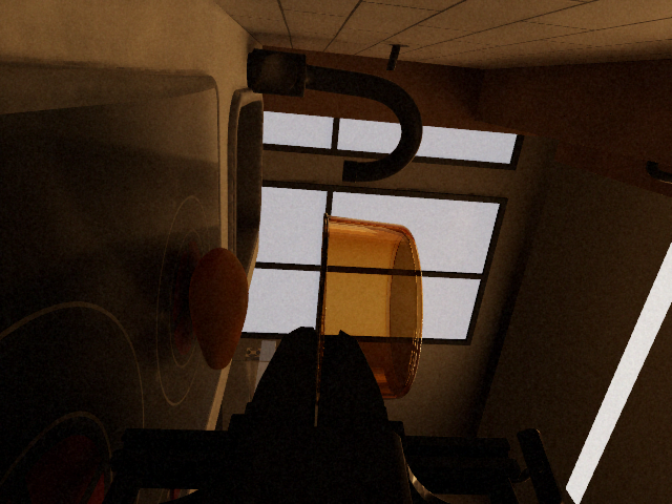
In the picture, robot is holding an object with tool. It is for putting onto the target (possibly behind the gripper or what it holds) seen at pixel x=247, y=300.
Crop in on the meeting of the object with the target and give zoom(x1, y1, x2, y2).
zoom(180, 204, 480, 504)
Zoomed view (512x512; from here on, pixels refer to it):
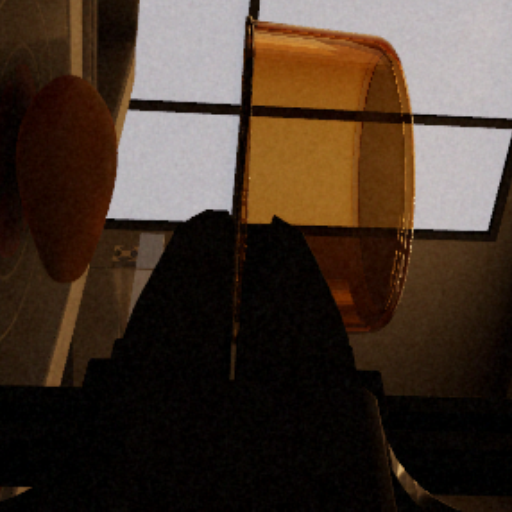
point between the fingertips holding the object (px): [240, 249]
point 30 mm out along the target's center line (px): [228, 169]
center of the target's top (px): [116, 164]
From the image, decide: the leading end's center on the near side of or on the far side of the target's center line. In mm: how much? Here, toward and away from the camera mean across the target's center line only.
Can't tell exactly from this view: somewhere between 15.0 mm to the near side and 6.0 mm to the far side. A closer look or another angle would help.
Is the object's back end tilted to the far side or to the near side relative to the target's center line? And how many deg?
near side, 3.8°
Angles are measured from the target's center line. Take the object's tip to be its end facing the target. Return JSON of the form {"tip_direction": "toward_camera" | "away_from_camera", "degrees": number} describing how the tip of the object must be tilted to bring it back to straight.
{"tip_direction": "toward_camera", "degrees": 3.8}
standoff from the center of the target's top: 32.6 mm
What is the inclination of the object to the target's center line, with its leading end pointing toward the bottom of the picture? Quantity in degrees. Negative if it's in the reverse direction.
+0.2
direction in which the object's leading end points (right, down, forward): [-1.00, -0.04, -0.04]
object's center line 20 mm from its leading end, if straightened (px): [312, 178]
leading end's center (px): [238, 175]
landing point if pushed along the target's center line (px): [114, 170]
